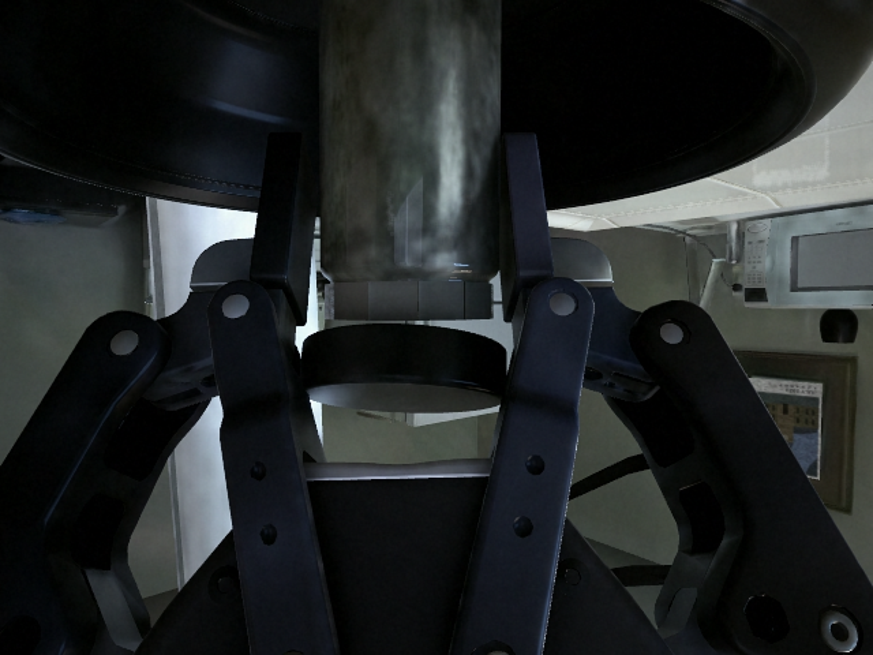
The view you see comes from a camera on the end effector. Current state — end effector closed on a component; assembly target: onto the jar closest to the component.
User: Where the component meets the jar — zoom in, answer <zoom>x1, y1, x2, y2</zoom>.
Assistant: <zoom>240, 120, 630, 510</zoom>
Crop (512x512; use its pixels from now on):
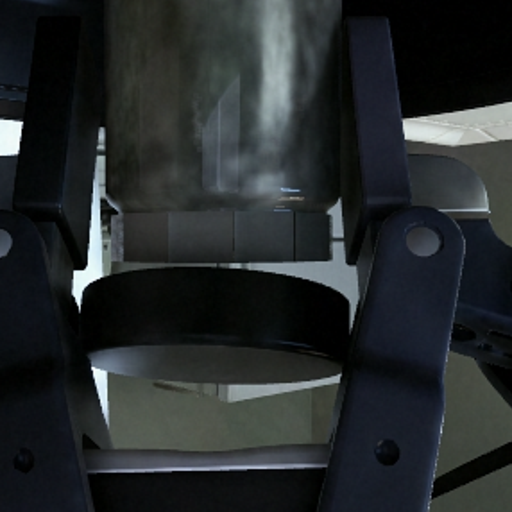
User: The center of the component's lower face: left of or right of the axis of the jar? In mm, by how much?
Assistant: 1.2 mm left
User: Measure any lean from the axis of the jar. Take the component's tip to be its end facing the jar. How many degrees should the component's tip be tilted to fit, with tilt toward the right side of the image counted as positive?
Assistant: -2.7°
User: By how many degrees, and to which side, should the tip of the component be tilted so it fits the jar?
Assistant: 2.7° to the left
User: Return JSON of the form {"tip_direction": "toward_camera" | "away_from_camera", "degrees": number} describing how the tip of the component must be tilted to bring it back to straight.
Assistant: {"tip_direction": "toward_camera", "degrees": 17.7}
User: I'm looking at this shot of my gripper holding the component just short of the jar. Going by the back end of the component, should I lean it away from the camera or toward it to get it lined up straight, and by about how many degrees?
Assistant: Away from the camera, 17.7°
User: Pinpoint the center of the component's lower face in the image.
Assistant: (217, 302)
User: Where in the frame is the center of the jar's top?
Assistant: (223, 260)
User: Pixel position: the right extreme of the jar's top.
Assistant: (333, 260)
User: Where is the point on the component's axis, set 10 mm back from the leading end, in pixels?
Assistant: (214, 361)
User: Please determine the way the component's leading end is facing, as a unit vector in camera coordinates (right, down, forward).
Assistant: [0.03, -0.96, 0.27]
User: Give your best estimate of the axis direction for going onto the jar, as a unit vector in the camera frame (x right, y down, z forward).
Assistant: [0.00, -1.00, -0.04]
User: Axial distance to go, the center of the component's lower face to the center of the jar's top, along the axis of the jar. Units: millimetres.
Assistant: 7.0 mm
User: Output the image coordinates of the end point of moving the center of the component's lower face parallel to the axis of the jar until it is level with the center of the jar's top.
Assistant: (216, 261)
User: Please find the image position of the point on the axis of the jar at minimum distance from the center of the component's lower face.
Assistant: (223, 299)
